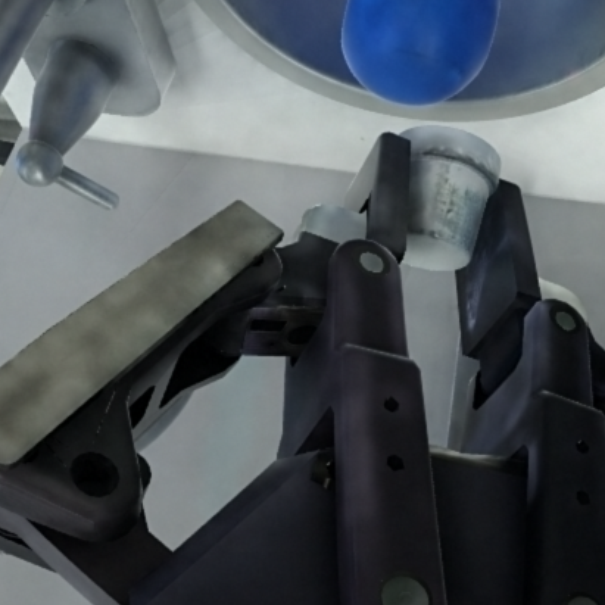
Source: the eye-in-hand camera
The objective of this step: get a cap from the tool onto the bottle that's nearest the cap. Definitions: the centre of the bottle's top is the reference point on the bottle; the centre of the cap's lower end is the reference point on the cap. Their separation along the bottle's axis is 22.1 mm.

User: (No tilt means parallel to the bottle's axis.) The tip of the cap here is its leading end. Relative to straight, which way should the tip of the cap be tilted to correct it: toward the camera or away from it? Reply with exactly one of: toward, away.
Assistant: away

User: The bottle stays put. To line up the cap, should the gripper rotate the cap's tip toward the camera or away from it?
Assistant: Rotate the tip 4° away from the camera.

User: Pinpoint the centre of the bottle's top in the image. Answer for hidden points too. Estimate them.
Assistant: (410, 76)

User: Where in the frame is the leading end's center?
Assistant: (446, 156)

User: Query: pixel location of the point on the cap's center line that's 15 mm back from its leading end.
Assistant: (434, 214)

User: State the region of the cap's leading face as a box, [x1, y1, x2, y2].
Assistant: [391, 124, 501, 185]

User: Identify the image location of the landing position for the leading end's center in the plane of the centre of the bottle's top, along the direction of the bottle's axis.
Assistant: (455, 82)
